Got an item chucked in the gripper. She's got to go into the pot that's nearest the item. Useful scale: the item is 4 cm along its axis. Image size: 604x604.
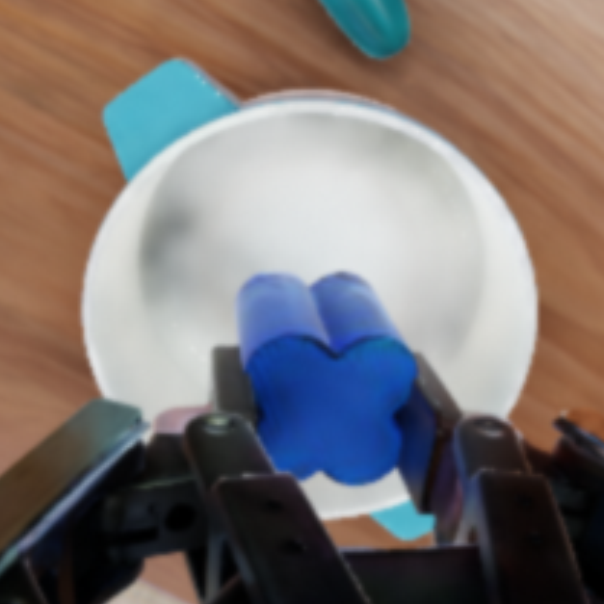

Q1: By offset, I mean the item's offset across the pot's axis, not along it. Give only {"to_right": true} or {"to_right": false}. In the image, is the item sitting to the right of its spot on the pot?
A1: {"to_right": false}
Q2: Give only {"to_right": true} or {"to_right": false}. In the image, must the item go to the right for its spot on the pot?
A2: {"to_right": true}
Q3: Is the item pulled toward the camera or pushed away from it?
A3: pulled
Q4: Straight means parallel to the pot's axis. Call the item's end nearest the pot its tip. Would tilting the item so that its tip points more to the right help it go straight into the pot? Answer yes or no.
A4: yes
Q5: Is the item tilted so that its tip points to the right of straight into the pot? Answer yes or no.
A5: no
